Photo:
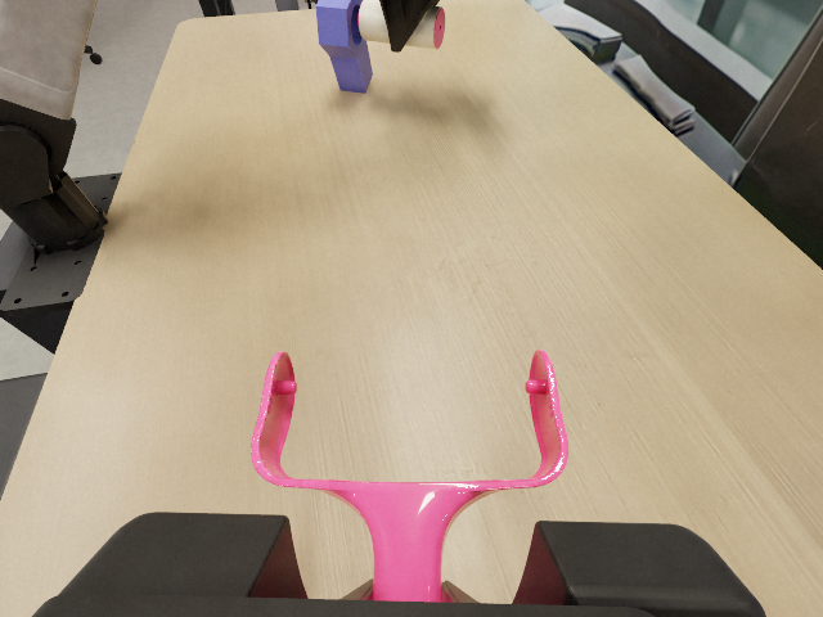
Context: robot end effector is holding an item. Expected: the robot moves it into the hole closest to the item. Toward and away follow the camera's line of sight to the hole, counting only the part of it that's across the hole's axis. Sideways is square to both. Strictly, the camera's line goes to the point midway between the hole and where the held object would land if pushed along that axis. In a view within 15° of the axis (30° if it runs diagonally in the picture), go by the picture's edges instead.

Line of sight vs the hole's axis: 69 degrees
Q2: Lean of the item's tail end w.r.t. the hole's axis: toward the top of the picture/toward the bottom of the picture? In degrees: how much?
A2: Down, 1 degree
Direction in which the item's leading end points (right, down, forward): [-0.93, -0.27, 0.23]
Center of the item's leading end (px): x=365, y=20
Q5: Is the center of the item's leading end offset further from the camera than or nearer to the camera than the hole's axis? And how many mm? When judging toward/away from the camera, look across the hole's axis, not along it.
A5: Unclear from this view: probably between 14.0 mm nearer and 6.0 mm further. I'd look again from closer, or from another side.
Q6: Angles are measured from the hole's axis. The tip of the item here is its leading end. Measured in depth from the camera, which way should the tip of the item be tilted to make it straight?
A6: Toward the camera
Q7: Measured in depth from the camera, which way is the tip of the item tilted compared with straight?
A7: Away from the camera
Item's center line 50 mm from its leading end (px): x=401, y=24
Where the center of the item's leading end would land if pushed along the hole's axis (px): x=357, y=19
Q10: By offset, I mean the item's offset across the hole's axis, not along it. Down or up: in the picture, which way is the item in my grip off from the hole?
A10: up
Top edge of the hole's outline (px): x=357, y=4
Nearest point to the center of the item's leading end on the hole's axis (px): x=365, y=26
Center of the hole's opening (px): x=357, y=25
